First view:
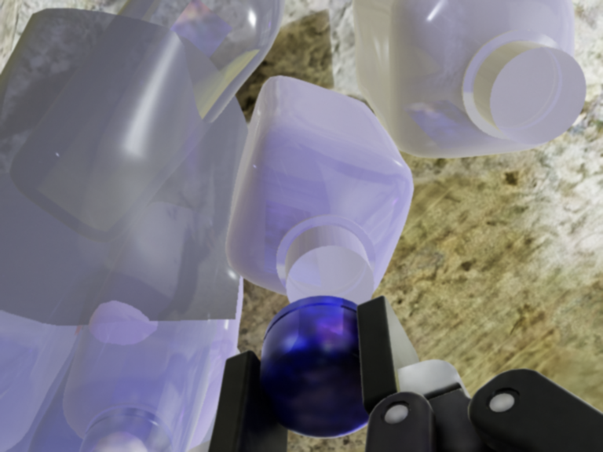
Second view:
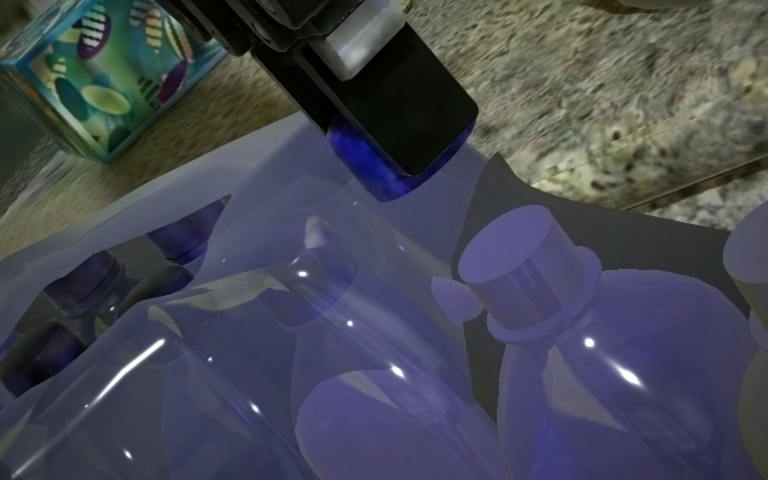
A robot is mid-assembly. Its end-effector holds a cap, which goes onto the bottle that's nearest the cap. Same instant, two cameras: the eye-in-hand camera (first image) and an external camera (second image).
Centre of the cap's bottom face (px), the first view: (323, 345)
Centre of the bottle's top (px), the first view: (330, 286)
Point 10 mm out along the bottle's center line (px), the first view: (332, 302)
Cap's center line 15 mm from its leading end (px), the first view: (323, 384)
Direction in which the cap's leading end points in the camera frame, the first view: [0.02, -0.45, 0.89]
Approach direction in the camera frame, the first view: [-0.03, -0.37, 0.93]
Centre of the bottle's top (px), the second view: (503, 243)
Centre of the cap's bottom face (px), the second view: (424, 154)
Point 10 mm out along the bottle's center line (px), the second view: (480, 212)
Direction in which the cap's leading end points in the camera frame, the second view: [0.65, 0.69, 0.33]
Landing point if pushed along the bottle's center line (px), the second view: (491, 241)
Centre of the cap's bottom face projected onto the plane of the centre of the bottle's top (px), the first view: (316, 295)

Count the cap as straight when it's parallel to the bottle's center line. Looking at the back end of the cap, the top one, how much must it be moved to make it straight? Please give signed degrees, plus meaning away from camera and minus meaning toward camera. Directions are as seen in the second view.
-4°

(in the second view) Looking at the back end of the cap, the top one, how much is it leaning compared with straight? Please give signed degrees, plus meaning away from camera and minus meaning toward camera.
+4°

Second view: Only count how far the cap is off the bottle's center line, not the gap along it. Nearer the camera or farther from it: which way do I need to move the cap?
Nearer the camera.

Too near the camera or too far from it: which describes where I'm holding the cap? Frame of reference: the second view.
Too far from it.

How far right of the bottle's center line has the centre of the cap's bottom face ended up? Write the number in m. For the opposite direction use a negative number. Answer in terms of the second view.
-0.0020

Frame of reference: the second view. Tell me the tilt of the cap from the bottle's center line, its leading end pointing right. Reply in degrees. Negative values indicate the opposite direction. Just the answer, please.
4
